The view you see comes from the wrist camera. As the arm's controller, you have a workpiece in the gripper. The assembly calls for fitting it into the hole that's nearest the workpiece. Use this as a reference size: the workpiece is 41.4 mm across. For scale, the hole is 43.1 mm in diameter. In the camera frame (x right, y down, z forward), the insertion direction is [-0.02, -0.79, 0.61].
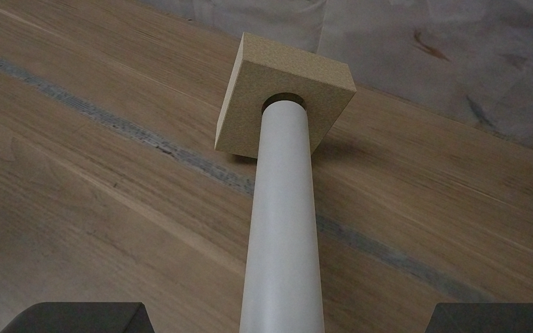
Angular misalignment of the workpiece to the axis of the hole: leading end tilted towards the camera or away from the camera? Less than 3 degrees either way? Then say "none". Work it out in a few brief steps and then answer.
If it were straight, the workpiece would be seen about 43° from end-on
It's seen about 36° from end-on
Its back end leans 43 - 36 = 7° towards the camera, so its leading end points away from the camera
Answer: away
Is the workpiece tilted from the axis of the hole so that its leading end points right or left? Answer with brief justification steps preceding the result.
Leading end at (284, 119)
50 mm back along its center line: (284, 156)
If it were straight, that would be at (288, 161)
The difference has a component of 3.8 px left
At about 1.25 px/mm, that's 3.8 / 1.25 = 3.0 mm
Its back end leans asin(3.0 / 50) = 3° that way, so its leading end points right
Answer: right
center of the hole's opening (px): (284, 111)
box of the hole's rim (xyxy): [261, 92, 307, 127]
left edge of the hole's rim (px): (261, 113)
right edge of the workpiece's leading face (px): (307, 117)
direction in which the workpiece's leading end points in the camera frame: [0.05, -0.71, 0.71]
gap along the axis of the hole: 11.3 mm
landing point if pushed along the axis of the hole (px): (283, 110)
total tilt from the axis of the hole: 8 degrees
